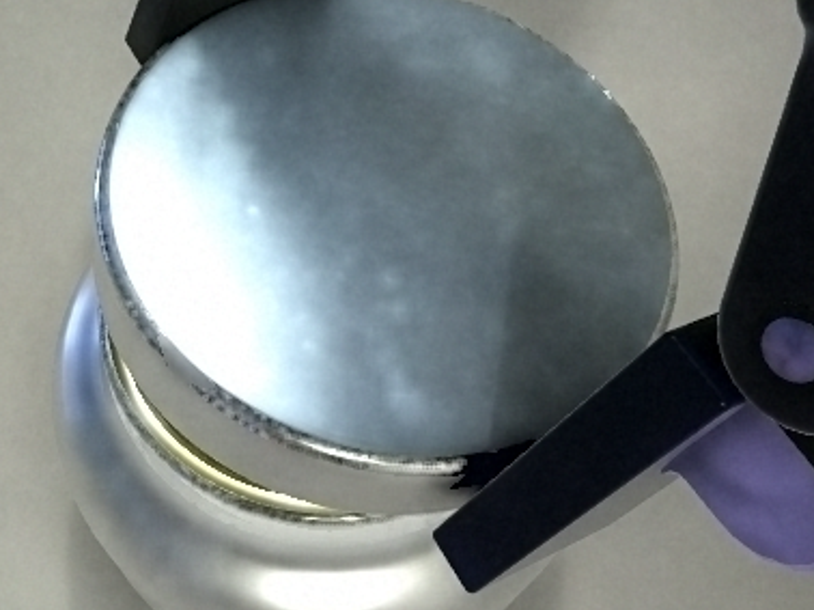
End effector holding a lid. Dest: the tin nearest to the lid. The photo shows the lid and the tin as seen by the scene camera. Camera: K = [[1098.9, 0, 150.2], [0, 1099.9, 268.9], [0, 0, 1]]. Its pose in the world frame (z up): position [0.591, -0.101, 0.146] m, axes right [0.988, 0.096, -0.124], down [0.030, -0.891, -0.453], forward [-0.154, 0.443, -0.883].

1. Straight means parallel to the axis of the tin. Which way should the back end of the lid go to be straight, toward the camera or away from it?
Toward the camera, by 4.2°.

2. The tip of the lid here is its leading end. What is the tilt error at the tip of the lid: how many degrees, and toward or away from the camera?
4.2° toward the camera

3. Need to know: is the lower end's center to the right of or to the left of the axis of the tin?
Right

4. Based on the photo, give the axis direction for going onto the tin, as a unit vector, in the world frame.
[0.00, 0.00, -1.00]

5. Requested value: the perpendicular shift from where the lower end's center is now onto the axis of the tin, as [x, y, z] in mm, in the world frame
[-4.6, 0.3, 0.0]

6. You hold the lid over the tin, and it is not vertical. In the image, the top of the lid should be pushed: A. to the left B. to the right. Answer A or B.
A

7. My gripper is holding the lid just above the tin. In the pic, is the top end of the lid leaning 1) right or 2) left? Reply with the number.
1

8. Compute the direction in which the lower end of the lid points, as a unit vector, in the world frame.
[-0.17, -0.07, -0.98]

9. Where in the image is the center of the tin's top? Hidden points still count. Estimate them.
(321, 297)

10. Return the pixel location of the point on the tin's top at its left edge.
(97, 282)

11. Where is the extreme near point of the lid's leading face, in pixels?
(351, 515)

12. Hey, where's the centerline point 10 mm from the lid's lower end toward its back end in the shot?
(381, 207)

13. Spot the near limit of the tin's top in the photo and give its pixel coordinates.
(304, 525)

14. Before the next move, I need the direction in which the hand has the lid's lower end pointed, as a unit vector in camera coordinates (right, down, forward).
[-0.05, 0.50, 0.87]

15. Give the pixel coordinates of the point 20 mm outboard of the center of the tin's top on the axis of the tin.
(323, 221)

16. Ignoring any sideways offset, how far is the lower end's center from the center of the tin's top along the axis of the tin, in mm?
12.8 mm

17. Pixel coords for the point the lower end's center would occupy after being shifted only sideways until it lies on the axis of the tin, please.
(322, 251)

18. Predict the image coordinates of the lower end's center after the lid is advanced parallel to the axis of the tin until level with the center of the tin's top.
(357, 300)

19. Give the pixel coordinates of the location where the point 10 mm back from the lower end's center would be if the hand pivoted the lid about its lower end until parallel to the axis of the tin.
(366, 212)
